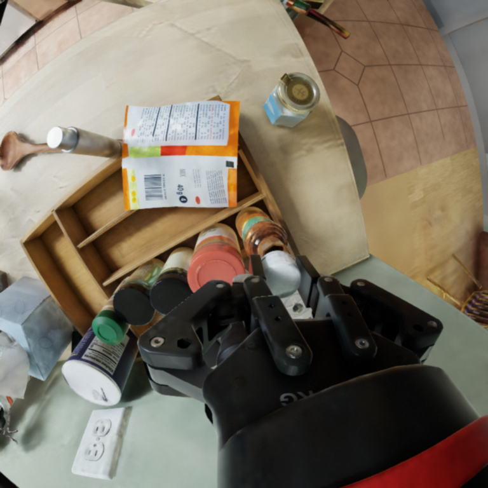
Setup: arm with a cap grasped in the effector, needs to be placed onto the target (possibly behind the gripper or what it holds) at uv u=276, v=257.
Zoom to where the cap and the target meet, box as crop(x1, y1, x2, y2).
crop(230, 210, 330, 310)
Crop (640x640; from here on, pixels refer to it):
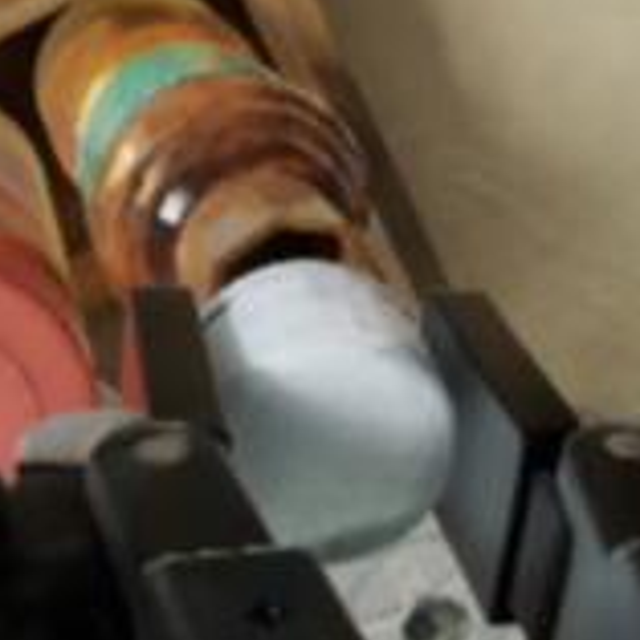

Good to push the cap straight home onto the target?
Not yet. Tilt the cap's back end 4 degrees to the right, pivoting on its leading end. Shift the cap 3.9 mm to the right and 2.7 mm toward the top of the picture. Then push it straight on.
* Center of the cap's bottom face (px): [299, 381]
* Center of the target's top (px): [296, 304]
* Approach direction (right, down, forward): [-0.10, -0.28, 0.95]
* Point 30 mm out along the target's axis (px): [359, 396]
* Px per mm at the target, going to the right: 7.7
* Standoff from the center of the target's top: 18.7 mm
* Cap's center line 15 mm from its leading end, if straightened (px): [331, 434]
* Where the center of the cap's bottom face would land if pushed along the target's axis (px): [265, 325]
